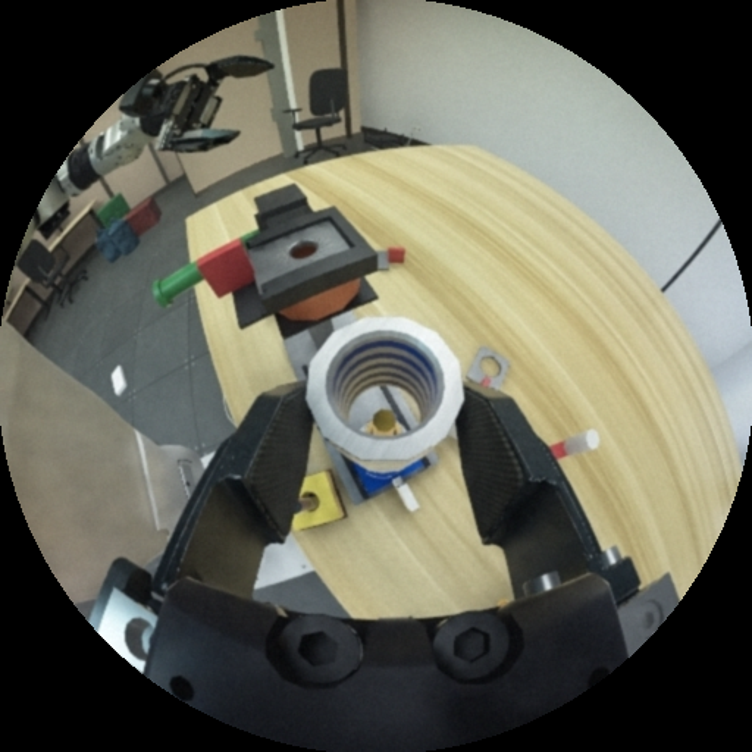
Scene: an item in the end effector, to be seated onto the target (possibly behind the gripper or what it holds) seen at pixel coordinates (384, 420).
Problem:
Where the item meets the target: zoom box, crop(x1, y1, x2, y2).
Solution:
crop(290, 340, 470, 520)
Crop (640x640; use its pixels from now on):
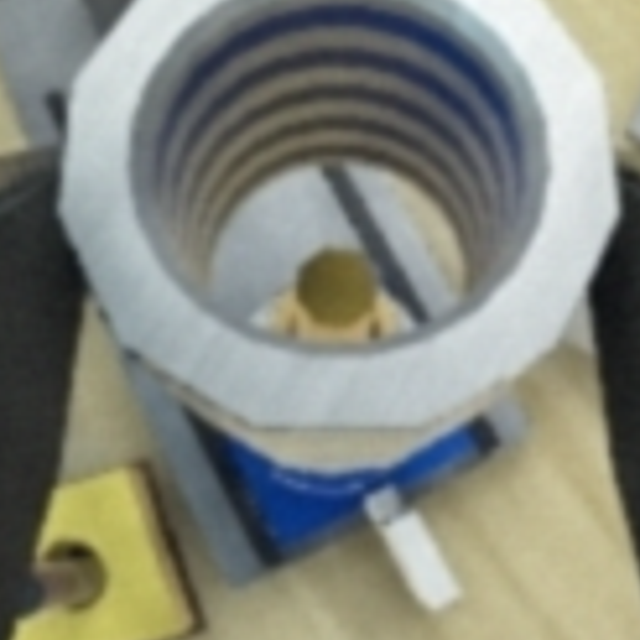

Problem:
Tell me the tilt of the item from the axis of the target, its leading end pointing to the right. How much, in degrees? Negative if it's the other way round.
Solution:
1

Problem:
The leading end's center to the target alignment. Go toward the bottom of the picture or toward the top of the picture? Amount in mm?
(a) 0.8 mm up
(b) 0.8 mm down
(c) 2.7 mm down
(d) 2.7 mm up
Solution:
d

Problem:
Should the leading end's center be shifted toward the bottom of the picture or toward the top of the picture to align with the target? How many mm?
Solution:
2.7 mm up
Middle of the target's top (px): [337, 287]
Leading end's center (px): [337, 284]
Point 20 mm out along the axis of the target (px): [340, 246]
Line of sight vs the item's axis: 15 degrees
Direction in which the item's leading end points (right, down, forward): [0.03, 0.41, 0.91]

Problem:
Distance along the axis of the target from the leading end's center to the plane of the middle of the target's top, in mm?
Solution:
Can't tell exactly from nearly end-on: roughly 6 to 20 mm. A look from the side would help.
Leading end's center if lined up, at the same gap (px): [339, 264]
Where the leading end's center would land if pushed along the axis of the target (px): [336, 306]
